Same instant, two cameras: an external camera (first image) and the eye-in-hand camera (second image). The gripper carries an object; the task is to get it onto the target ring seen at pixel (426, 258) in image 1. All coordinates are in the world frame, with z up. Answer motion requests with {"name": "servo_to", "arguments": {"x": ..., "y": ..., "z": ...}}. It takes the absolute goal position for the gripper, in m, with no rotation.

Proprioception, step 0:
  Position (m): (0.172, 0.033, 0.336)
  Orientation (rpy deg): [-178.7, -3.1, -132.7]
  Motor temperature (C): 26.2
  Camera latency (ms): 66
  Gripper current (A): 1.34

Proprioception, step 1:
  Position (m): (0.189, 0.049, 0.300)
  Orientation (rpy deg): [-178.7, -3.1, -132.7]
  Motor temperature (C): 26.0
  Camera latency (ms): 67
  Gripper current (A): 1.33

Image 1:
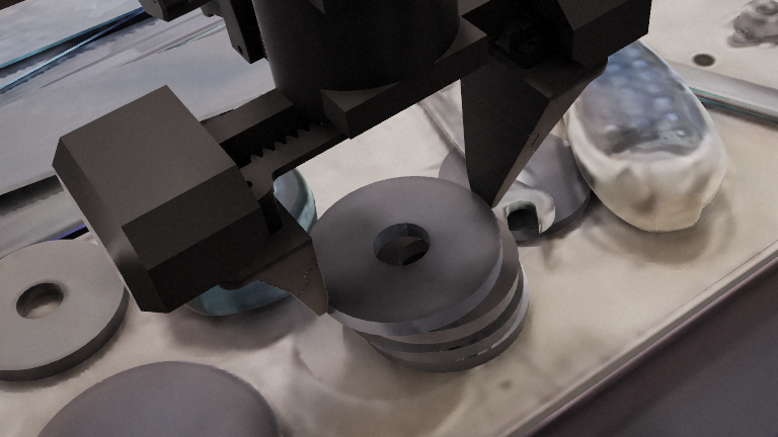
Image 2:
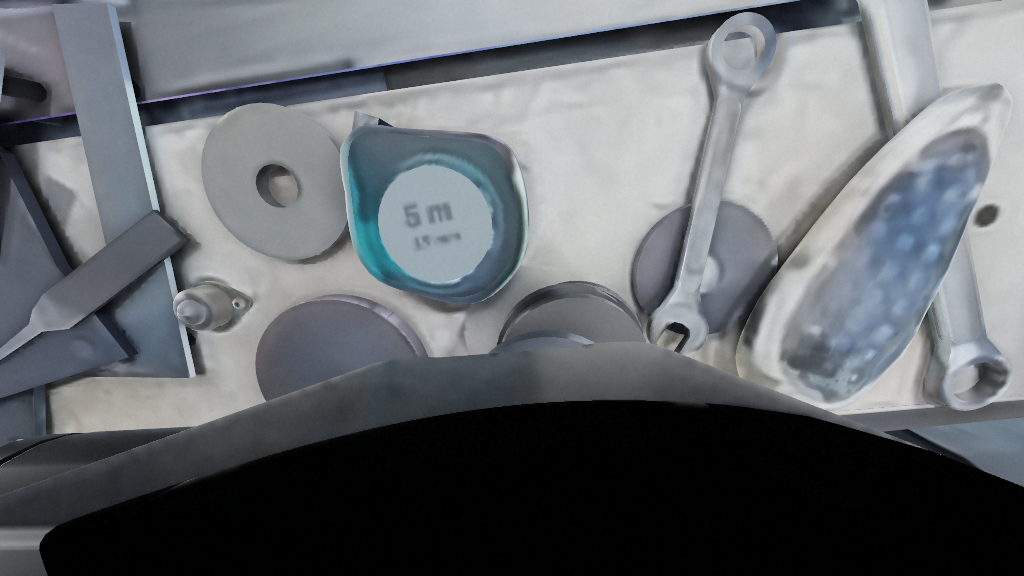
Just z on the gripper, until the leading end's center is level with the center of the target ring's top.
{"name": "servo_to", "arguments": {"x": 0.189, "y": 0.049, "z": 0.283}}
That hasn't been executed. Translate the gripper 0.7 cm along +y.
{"name": "servo_to", "arguments": {"x": 0.189, "y": 0.056, "z": 0.300}}
